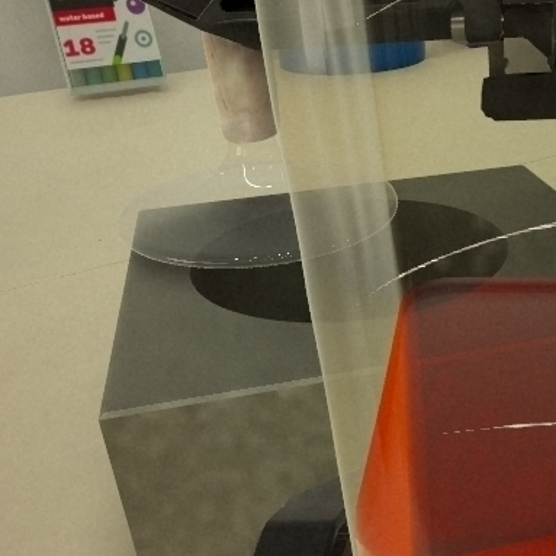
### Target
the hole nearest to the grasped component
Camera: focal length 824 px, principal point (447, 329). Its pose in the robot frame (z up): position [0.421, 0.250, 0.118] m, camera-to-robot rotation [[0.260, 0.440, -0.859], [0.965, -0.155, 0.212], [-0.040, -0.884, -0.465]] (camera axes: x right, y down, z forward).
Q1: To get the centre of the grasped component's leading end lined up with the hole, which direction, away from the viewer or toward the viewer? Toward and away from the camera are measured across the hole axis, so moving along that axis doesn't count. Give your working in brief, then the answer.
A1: Bottom at (261, 211), hole at (351, 250)
Gap along the axis ≈ 3.5 mm
Pushed straight in, it lands at (263, 224)
Its miss has a component of 35.6 px away from the viewer
Scale that way ≈ 1.46 px/mm
Offset = 35.6 / 1.46 = 24.4 mm
So: toward

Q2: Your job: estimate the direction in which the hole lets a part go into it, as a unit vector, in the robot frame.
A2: [0.00, 0.00, -1.00]

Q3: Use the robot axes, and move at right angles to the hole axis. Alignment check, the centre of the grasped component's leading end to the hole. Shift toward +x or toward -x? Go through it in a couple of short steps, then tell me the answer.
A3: Move to the right ≈ 20.0 mm, along [0.07, 1.00, 0.00]
Move away from the viewer ≈ -24.4 mm, along [-1.00, 0.07, 0.00]
x: 20.0 × 0.07 + -24.4 × -1.0 = 25.8 mm
So: +x

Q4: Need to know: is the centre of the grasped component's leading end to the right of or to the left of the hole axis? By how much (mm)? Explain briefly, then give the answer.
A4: Bottom at (261, 211), hole at (351, 250)
Gap along the axis ≈ 3.5 mm
Pushed straight in, it lands at (263, 224)
Its miss has a component of 83.4 px to the left
Scale that way ≈ 4.17 px/mm
Offset = 83.4 / 4.17 = 20.0 mm
So: left, 20.0 mm

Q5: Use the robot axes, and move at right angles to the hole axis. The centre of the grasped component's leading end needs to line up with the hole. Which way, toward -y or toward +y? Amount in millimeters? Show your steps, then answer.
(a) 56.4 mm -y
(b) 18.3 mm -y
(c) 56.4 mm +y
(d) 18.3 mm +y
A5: Move to the right ≈ 20.0 mm, along [0.07, 1.00, 0.00]
Move away from the viewer ≈ -24.4 mm, along [-1.00, 0.07, 0.00]
y: 20.0 × 1.0 + -24.4 × 0.07 = 18.3 mm
So: d

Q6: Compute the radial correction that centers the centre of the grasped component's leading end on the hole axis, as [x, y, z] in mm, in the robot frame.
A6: [25.7, 18.3, 0.0]

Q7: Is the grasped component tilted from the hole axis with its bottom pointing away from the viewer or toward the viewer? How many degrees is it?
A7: away, 2°

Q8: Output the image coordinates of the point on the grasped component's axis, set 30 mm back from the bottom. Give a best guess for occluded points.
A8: (245, 90)

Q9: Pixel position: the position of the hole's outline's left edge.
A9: (190, 268)

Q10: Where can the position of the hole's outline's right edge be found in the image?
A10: (503, 233)

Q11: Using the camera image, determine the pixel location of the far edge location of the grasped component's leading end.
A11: (261, 168)

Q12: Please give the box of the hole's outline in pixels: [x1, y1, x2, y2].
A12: [189, 199, 507, 322]

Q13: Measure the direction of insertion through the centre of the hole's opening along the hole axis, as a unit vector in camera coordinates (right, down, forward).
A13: [0.04, 0.88, 0.47]

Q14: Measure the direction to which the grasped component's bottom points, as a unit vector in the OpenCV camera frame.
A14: [0.02, 0.87, 0.49]

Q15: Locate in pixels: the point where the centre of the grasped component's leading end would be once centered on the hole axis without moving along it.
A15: (349, 236)

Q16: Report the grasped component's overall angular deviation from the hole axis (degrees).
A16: 2°

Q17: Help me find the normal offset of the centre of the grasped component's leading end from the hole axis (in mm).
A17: 31.6 mm
